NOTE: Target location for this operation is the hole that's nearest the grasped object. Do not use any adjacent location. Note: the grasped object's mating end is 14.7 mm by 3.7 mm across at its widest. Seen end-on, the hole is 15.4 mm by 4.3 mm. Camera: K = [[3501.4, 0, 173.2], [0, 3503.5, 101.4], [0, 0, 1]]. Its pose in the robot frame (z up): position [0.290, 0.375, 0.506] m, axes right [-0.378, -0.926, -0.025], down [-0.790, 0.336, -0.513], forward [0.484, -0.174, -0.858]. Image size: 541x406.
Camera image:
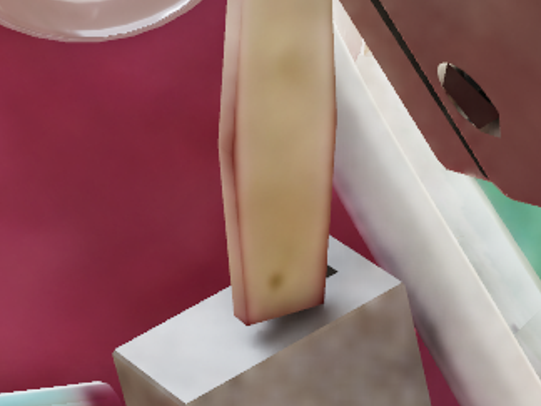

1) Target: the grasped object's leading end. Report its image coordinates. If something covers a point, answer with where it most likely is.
(278, 311)

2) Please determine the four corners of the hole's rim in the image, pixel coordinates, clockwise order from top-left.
(233, 309), (321, 260), (338, 271), (249, 321)

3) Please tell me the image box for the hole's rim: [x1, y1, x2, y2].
[233, 260, 338, 321]

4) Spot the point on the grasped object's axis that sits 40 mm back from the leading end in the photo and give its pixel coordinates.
(281, 45)

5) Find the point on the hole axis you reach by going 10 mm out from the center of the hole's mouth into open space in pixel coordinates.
(272, 232)

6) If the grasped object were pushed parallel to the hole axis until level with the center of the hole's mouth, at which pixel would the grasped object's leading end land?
(280, 318)

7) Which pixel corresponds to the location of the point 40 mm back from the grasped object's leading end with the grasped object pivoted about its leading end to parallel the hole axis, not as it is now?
(220, 68)

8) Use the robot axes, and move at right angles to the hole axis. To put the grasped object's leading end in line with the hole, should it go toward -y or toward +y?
-y

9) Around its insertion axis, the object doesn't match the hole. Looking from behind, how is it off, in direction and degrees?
Clockwise by 3°

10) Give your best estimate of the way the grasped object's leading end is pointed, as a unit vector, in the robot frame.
[-0.53, 0.24, -0.82]

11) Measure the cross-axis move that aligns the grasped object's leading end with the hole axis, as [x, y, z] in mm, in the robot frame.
[5.2, -3.0, -3.0]

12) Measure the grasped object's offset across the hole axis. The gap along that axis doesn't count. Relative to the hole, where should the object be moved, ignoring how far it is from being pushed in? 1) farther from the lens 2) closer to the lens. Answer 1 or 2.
1

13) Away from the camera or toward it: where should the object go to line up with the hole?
Away from it

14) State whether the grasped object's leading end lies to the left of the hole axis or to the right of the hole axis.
left

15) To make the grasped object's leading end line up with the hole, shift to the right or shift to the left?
right

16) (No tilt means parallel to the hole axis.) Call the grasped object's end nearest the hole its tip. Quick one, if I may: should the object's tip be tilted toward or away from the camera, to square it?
Away

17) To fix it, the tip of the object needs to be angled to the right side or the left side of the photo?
It needs to be angled to the right side.

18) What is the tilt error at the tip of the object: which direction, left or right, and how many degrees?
Left, 13°
